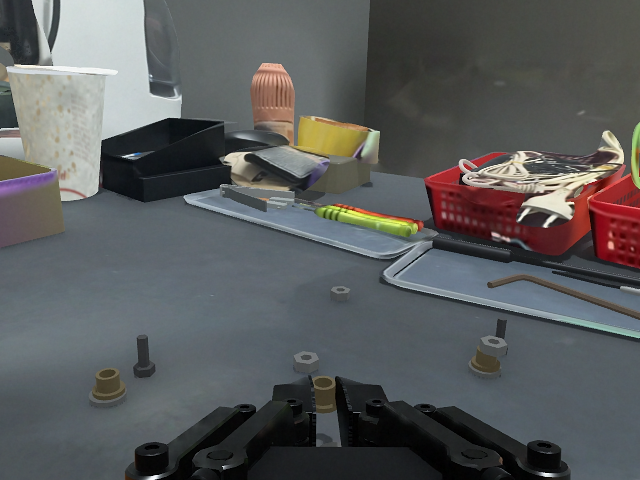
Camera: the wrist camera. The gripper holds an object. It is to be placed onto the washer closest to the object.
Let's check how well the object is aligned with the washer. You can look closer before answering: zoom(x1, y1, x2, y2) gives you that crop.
zoom(240, 340, 380, 480)
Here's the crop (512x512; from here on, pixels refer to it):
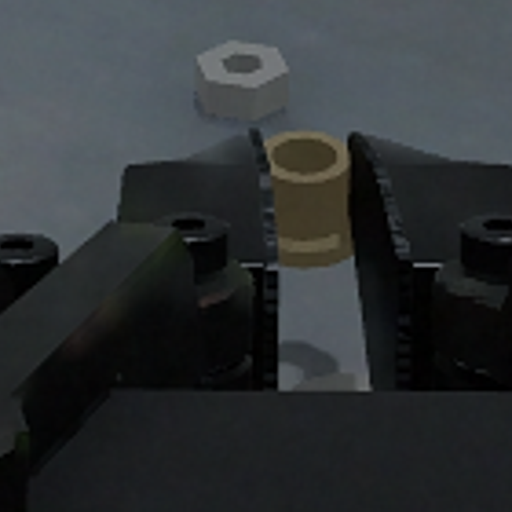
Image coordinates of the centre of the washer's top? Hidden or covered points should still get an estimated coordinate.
(349, 422)
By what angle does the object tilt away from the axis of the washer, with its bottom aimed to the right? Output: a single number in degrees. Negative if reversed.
+1
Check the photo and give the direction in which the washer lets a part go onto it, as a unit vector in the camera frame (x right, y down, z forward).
[-0.03, 0.95, 0.31]
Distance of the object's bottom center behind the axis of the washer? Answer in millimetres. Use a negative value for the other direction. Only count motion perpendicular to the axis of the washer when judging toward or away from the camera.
+10.4
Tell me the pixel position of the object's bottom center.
(302, 229)
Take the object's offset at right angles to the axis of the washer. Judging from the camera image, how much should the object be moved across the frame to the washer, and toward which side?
5.7 mm toward the right
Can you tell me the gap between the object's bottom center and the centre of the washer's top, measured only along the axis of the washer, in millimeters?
15.9
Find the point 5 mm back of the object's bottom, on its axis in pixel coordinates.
(303, 188)
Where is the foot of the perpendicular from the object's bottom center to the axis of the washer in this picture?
(355, 290)
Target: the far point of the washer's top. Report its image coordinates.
(350, 373)
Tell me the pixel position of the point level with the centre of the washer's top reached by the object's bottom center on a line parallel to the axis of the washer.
(298, 357)
